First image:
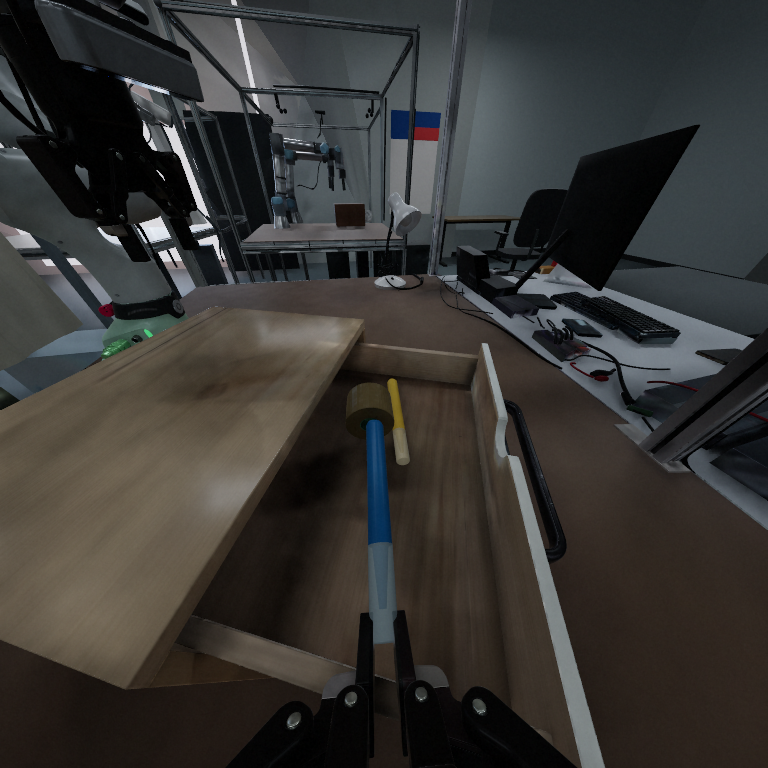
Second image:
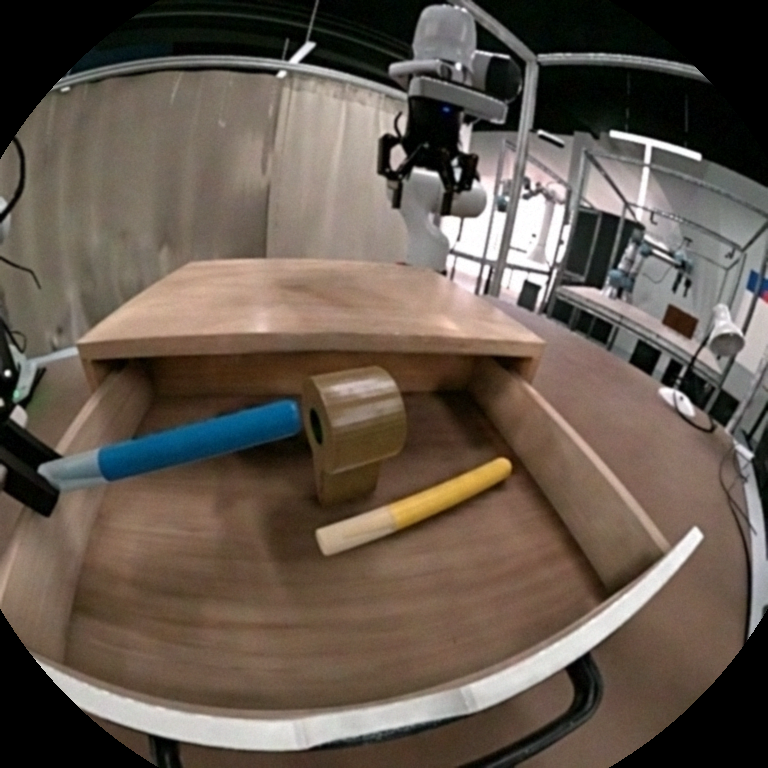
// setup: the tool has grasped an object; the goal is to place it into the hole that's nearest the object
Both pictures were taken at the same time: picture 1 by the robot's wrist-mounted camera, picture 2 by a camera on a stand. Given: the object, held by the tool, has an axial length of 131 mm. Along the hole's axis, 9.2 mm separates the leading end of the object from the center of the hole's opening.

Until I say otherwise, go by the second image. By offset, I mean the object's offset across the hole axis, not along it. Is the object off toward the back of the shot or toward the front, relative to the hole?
Toward the front
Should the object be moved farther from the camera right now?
Yes
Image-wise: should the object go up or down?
Down
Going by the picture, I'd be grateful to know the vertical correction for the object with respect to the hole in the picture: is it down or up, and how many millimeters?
Down, 7 mm
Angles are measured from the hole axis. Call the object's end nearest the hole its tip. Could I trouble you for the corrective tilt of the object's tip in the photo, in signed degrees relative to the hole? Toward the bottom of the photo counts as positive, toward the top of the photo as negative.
+3.0°
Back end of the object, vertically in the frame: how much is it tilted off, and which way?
3.0°, down
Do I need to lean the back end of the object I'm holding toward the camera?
Yes.
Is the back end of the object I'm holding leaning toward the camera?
No.
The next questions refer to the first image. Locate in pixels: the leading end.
[374, 423]
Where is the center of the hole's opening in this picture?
[370, 424]
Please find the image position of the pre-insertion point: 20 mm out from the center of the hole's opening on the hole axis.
[370, 442]
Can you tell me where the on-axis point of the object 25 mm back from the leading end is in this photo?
[375, 448]
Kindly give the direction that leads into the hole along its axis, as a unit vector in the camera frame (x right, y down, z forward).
[-0.08, -0.63, 0.77]
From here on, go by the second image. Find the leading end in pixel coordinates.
[298, 414]
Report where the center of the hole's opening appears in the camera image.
[315, 426]
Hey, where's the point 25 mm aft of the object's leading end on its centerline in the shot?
[242, 429]
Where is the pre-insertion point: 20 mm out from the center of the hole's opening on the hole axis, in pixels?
[274, 435]
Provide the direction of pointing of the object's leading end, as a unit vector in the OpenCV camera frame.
[0.88, -0.23, 0.42]
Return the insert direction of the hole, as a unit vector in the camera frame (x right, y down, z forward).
[0.86, -0.17, 0.48]
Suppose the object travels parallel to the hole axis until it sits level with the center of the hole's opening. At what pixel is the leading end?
[318, 410]
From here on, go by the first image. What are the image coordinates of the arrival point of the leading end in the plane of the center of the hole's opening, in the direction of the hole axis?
[373, 415]
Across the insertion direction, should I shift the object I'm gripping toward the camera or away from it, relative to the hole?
I should shift it away from the camera.
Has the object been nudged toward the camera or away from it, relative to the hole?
Toward it
